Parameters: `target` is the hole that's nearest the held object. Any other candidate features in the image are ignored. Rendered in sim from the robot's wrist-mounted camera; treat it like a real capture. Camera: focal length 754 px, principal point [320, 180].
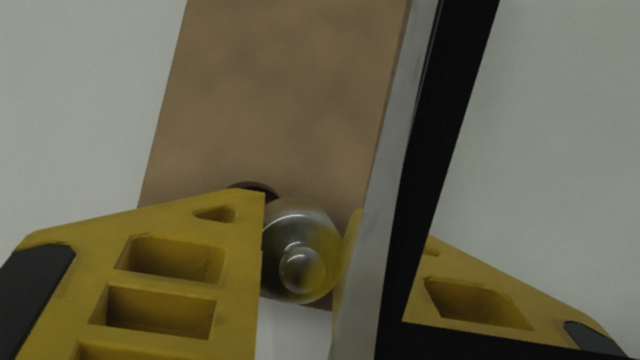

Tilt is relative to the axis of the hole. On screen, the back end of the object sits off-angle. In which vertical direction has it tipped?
Down

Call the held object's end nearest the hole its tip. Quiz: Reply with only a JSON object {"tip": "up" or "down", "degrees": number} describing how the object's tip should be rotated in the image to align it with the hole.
{"tip": "down", "degrees": 13}

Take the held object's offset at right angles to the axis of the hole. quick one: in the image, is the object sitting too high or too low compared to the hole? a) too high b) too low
b

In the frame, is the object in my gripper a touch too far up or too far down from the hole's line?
down

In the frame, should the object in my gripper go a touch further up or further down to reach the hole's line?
up

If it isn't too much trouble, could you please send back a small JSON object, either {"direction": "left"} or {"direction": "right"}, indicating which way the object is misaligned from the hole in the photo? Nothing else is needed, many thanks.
{"direction": "right"}

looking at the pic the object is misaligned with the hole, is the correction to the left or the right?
to the left

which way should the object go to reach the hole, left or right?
left

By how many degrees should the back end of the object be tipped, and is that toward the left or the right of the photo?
5°, toward the left.

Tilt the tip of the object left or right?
Right

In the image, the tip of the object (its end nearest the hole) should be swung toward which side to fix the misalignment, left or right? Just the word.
right
